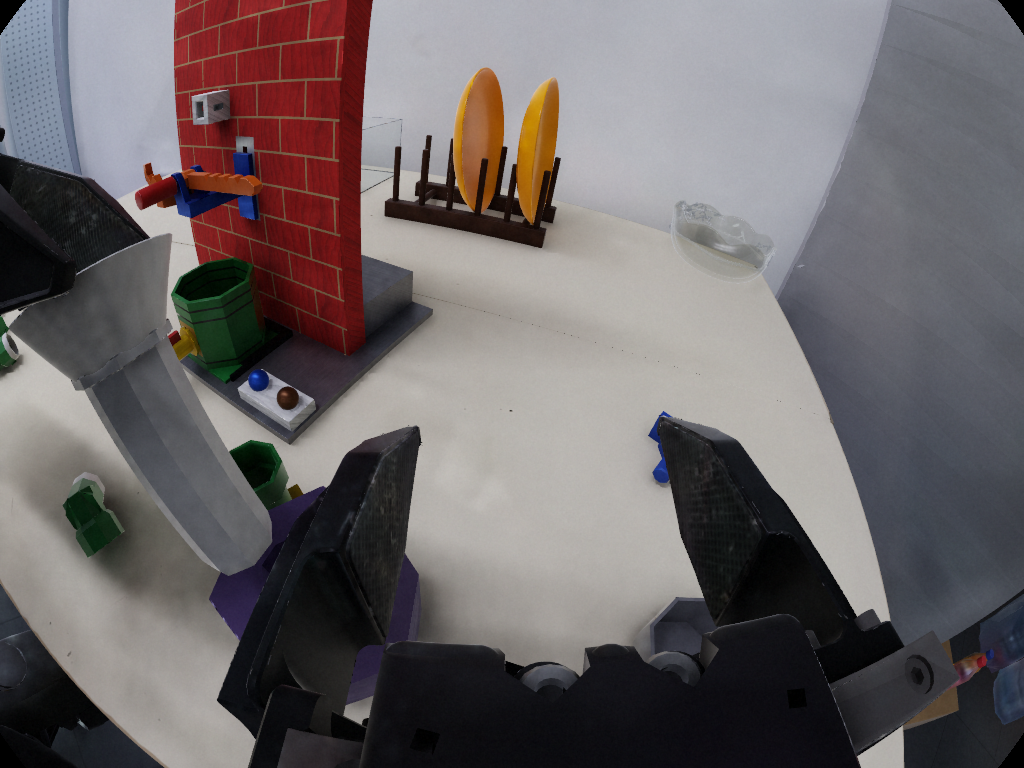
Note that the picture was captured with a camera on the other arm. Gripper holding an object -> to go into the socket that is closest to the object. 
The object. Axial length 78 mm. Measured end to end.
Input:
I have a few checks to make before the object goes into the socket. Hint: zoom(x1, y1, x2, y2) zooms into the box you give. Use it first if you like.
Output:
zoom(0, 170, 580, 750)
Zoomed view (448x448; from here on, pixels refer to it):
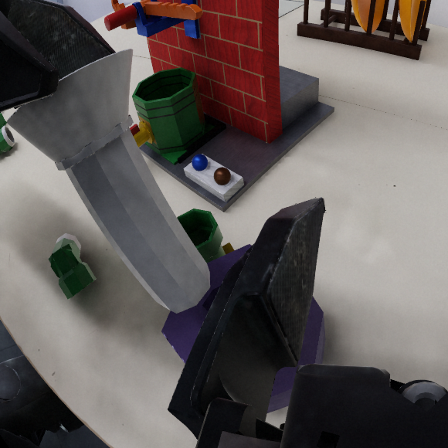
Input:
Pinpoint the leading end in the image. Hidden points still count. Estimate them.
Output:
(187, 290)
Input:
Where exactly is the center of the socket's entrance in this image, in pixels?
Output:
(224, 304)
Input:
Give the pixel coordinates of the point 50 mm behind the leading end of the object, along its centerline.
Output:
(107, 170)
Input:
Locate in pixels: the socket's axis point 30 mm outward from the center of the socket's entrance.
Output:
(186, 259)
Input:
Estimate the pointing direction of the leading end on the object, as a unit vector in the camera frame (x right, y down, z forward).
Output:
[0.20, 0.85, 0.49]
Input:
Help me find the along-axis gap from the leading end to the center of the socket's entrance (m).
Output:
0.0278 m
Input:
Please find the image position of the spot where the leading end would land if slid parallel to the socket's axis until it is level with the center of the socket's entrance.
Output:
(225, 329)
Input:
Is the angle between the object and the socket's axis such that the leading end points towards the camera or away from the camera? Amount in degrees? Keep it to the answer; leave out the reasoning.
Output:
Towards, 4°
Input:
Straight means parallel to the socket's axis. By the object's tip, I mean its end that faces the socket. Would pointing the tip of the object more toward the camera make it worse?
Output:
Yes
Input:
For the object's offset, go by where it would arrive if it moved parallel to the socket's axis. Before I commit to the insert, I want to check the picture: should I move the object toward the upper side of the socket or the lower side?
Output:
Move it toward the upper side in the picture.
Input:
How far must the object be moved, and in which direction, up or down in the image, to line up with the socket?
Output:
7.5 mm up
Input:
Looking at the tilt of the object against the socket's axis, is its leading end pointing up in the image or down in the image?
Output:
Down
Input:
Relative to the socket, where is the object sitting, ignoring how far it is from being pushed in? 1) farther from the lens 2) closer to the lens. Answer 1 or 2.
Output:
2
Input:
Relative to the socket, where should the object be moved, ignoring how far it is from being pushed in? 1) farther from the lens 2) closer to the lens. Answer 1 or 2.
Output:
1
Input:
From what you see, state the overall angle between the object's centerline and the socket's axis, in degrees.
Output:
5°
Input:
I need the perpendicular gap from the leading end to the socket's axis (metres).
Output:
0.0138 m
